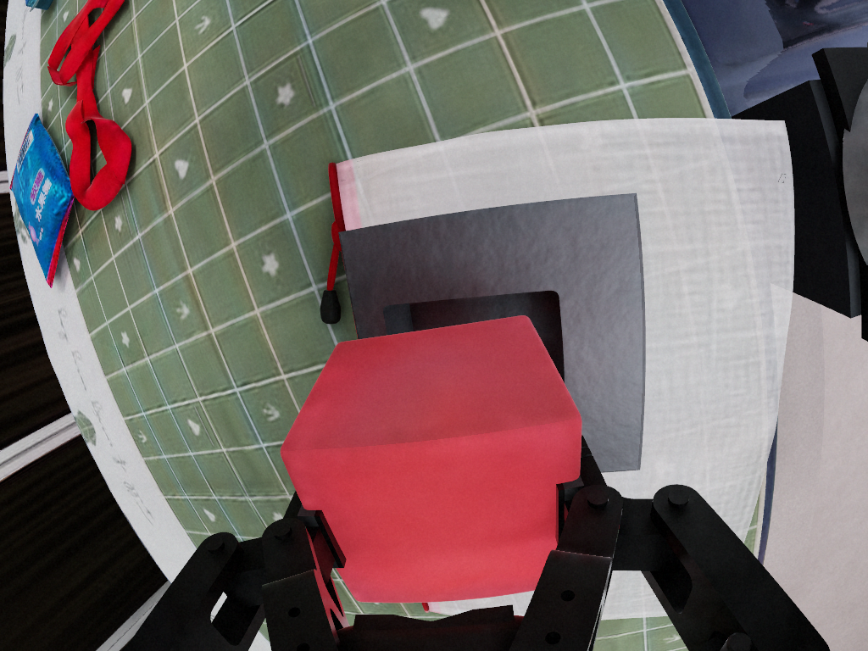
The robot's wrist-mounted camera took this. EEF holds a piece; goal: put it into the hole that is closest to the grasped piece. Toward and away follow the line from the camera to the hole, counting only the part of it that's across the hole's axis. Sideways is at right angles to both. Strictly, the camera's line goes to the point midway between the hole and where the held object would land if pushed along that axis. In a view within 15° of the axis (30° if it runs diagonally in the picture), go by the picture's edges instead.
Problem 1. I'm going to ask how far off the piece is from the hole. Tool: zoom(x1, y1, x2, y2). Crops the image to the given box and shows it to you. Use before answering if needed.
zoom(260, 180, 630, 550)
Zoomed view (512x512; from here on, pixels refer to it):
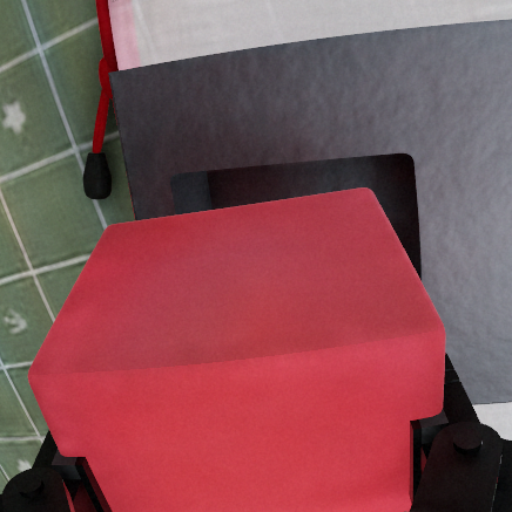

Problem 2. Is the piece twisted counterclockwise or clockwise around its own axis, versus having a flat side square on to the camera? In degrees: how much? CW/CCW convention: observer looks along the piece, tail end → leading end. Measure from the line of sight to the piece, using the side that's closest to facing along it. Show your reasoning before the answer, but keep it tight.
Across its leading end, its midline runs from x=135, y=328 to x=379, y=296
Square to the camera, that would run from x=132, y=313 to x=378, y=312
So it's rolled about 8° counterclockwise
Final answer: 8° counterclockwise

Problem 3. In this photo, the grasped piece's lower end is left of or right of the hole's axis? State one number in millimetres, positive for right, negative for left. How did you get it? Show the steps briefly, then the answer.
Leading end at x=255, y=314, hole at x=300, y=278
Gap along the axis ≈ 25.8 mm
Pushed straight in, it lands at x=274, y=279
Its miss has a component of 22.2 px left
Scale that way ≈ 3.07 px/mm
Offset = 22.2 / 3.07 = 7.2 mm
Final answer: -7.2

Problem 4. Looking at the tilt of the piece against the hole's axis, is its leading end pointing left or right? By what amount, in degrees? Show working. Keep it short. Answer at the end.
Leading end at x=255, y=314
50 mm back along its center line: x=256, y=438
If it were straight, that would be at x=198, y=415
The difference has a component of 61.6 px right
At about 4.62 px/mm, that's 61.6 / 4.62 = 13.3 mm
Its tail end leans asin(13.3 / 50) = 15° that way, so its leading end points left
Final answer: 15° left

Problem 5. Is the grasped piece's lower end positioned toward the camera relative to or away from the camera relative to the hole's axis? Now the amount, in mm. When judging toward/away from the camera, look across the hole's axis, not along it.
4.6 mm away

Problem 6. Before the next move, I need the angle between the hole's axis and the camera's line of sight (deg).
25

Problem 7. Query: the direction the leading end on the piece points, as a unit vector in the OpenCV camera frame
[0.02, -0.38, 0.93]
